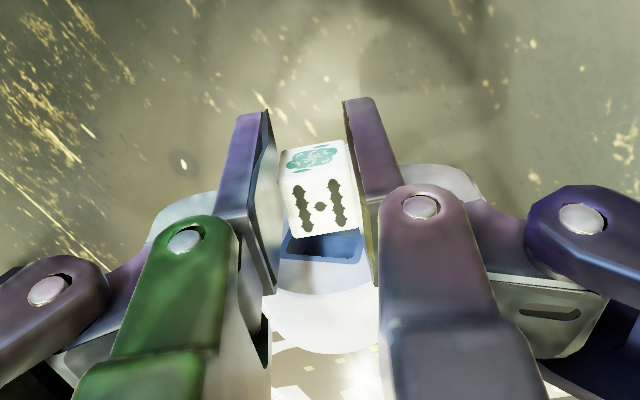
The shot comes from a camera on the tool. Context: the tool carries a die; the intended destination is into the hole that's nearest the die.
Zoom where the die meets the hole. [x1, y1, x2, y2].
[220, 130, 380, 290]
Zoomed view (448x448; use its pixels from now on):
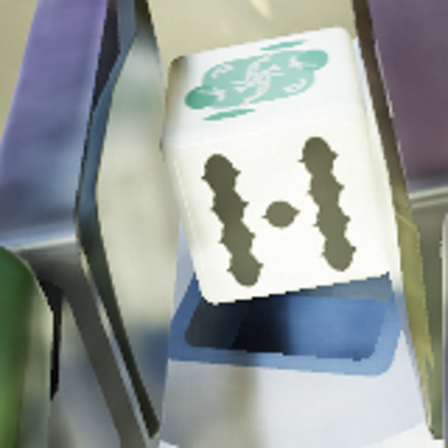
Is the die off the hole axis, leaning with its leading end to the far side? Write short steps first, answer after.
Leading end at (295, 240)
10 mm back along its center line: (274, 141)
If it were straight, that would be at (277, 147)
The difference has a component of 6.2 px to the far side
At about 6.84 px/mm, that's 6.2 / 6.84 = 0.9 mm
Its rear end leans asin(0.9 / 10) = 5° that way, so its leading end points to the near side
Answer: no
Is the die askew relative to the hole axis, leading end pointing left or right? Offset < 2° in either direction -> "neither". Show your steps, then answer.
Leading end at (295, 240)
10 mm back along its center line: (274, 141)
If it were straight, that would be at (277, 147)
The difference has a component of 1.6 px left
At about 12.18 px/mm, that's 1.6 / 12.18 = 0.1 mm
Its rear end leans asin(0.1 / 10) = 1° that way, so its leading end points right
Answer: neither
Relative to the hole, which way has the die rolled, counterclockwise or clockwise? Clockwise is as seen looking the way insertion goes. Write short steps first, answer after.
Across its leading end, its midline runs from (206, 256) to (386, 225)
Matched to the hole, that would run from (211, 239) to (384, 241)
So it's rolled about 18° counterclockwise
Answer: counterclockwise
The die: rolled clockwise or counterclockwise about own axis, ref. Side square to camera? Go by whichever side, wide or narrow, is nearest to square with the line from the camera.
clockwise
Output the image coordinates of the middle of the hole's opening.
(298, 285)
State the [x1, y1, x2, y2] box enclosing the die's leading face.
[204, 177, 397, 311]
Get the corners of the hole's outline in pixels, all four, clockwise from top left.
(237, 219), (410, 228), (371, 361), (178, 345)
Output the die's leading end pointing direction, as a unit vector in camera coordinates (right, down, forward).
[0.18, 0.83, 0.52]
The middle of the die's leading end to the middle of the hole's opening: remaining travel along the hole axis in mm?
5.2 mm
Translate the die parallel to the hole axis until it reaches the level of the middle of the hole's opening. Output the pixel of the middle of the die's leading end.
(304, 285)
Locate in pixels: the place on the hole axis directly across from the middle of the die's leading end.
(289, 240)
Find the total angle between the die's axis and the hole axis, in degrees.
5
